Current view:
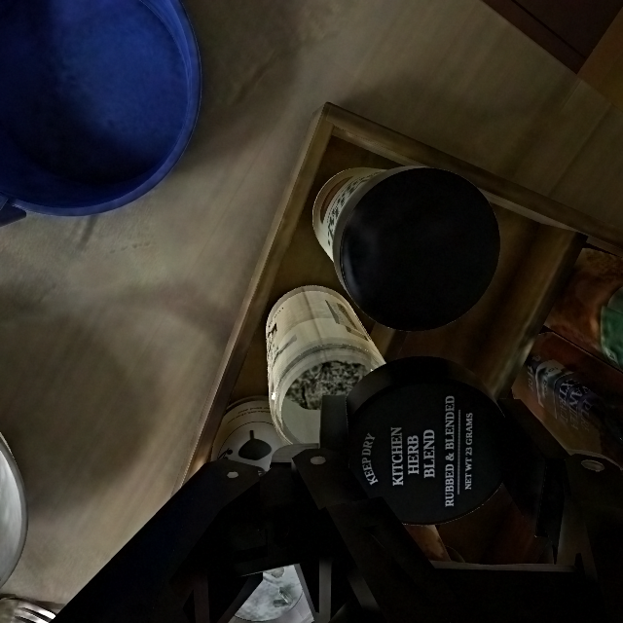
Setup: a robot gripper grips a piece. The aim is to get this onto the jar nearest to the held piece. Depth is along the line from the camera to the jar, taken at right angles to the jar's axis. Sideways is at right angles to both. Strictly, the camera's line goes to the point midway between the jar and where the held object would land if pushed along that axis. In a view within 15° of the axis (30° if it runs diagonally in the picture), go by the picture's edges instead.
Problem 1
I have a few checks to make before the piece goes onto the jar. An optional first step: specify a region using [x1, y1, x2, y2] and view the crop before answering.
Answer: [180, 230, 550, 600]
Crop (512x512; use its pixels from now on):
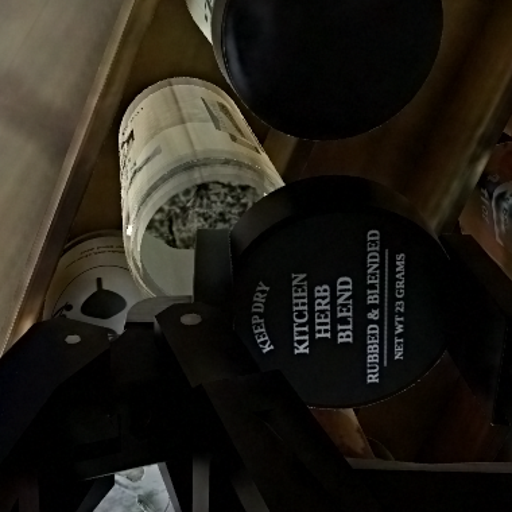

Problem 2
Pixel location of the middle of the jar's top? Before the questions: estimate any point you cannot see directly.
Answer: x=218, y=255

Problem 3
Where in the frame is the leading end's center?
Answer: x=328, y=276

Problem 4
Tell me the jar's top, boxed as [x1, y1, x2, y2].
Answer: [131, 174, 303, 331]

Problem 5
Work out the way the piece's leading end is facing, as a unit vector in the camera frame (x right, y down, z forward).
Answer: [0.02, -0.32, 0.95]

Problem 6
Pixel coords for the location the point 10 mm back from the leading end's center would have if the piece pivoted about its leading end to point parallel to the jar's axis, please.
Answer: x=342, y=299

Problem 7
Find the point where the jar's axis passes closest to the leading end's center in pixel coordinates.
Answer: x=233, y=305

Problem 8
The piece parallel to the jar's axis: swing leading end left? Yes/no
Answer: yes

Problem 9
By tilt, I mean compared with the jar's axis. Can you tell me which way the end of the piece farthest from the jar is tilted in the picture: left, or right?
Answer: Left

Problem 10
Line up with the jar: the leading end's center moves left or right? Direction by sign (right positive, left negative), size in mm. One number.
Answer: -22

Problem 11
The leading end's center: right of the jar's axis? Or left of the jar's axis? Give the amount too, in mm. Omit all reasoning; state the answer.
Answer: right, 22 mm
